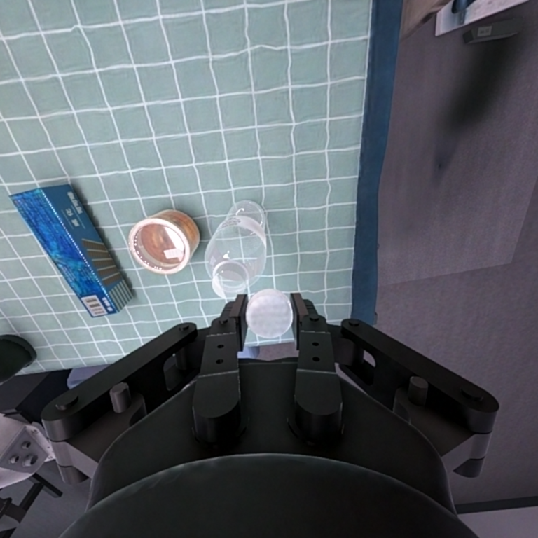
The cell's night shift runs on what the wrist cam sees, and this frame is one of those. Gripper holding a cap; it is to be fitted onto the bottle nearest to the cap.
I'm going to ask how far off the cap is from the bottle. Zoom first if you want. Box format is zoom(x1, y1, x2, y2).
zoom(170, 210, 360, 400)
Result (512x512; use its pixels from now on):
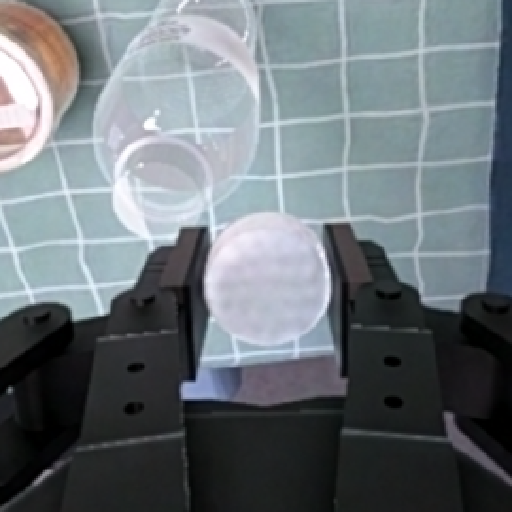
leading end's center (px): (266,266)
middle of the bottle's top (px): (157,203)
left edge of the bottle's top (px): (112,198)
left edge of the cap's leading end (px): (207,259)
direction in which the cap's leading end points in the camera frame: [-0.01, -0.23, 0.97]
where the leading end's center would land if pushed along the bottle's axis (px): (264,213)

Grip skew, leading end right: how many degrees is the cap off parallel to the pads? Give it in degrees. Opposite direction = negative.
-1

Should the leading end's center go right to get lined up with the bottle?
no

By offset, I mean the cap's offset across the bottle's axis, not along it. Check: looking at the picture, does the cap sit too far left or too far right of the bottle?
Too far right

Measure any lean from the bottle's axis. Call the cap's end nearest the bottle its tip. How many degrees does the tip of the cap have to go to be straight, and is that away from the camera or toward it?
13°, toward the camera

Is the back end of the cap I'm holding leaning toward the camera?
Yes.

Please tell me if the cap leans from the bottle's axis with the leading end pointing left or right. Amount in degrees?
right, 2°
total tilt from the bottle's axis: 13°
